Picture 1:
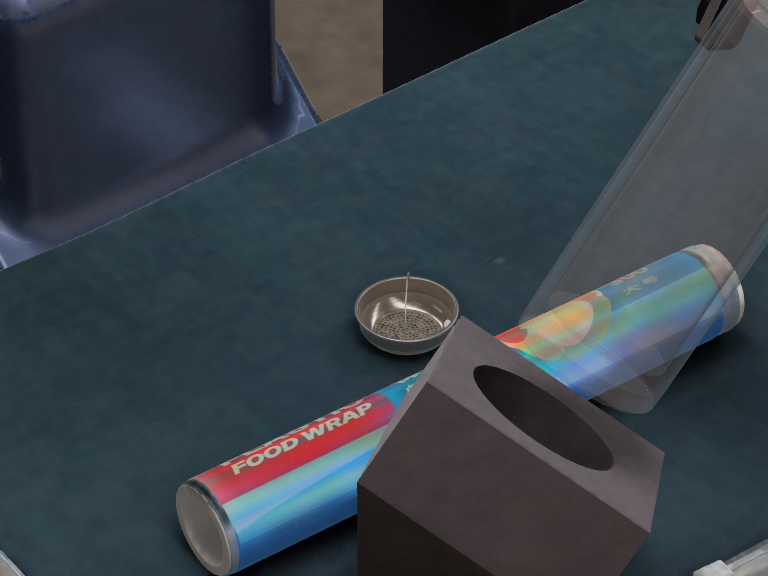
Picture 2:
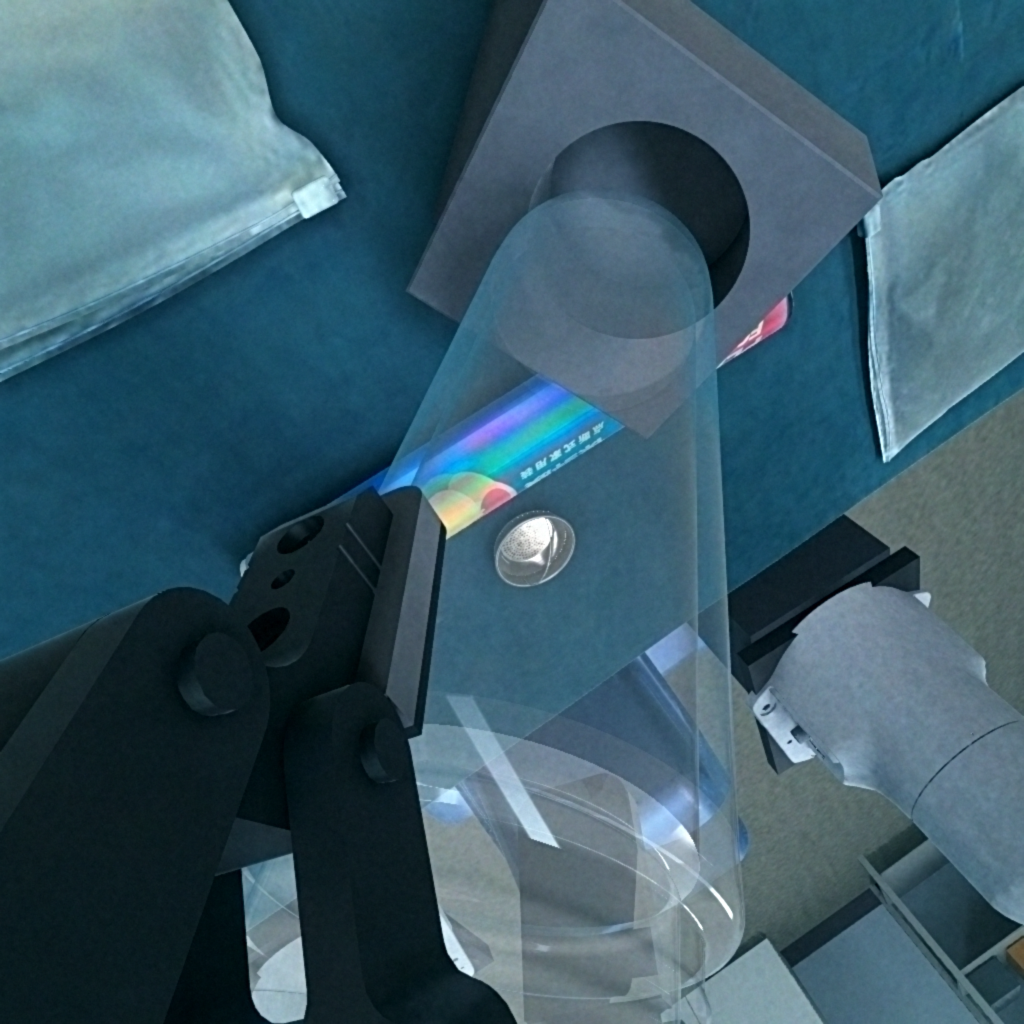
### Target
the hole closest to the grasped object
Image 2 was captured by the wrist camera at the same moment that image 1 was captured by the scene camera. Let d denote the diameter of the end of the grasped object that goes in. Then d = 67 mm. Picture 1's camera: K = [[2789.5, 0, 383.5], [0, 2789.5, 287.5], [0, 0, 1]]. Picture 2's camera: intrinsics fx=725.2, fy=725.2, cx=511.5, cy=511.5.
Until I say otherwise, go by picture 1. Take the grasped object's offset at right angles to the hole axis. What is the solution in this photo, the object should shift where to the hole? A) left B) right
A
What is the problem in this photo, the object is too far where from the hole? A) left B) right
B
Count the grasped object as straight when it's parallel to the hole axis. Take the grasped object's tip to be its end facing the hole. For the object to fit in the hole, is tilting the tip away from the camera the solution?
No
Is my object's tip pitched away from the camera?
Yes.
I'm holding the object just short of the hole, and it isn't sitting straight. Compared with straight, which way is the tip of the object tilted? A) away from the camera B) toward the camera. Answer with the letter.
A
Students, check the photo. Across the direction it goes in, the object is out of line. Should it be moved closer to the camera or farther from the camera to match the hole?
Closer
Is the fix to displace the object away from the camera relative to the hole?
No
